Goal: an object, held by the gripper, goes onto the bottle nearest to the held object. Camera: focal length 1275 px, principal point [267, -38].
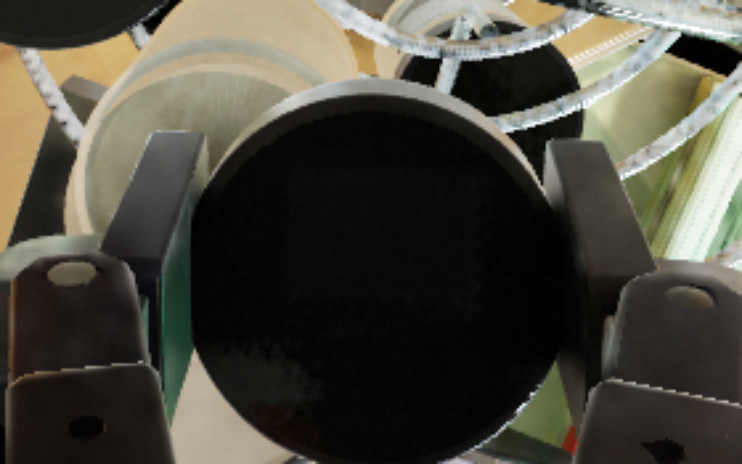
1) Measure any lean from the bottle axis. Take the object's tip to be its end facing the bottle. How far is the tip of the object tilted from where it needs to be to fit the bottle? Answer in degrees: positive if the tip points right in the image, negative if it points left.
+3.8°

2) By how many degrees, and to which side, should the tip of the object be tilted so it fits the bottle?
3.8° to the left

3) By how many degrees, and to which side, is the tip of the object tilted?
3.8° to the right

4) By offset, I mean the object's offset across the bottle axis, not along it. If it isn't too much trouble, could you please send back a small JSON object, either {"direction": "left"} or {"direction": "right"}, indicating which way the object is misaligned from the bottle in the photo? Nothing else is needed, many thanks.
{"direction": "right"}

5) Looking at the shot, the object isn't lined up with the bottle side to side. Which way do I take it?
Left

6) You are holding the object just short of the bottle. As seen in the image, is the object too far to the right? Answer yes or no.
Yes
